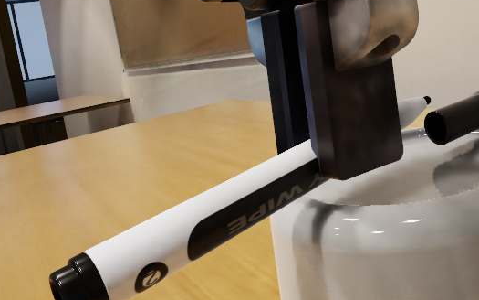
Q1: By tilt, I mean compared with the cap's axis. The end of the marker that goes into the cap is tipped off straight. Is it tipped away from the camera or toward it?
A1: away
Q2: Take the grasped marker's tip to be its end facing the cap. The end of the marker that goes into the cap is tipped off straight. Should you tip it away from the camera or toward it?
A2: toward
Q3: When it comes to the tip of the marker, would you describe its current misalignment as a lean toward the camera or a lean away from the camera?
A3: Away
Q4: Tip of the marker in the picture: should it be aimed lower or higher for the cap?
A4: lower
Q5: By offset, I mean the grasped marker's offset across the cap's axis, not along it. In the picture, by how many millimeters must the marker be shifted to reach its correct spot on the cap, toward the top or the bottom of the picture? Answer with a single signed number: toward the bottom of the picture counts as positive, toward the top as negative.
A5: +8.4 mm
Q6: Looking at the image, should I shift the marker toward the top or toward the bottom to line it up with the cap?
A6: Shift it toward the bottom of the image.
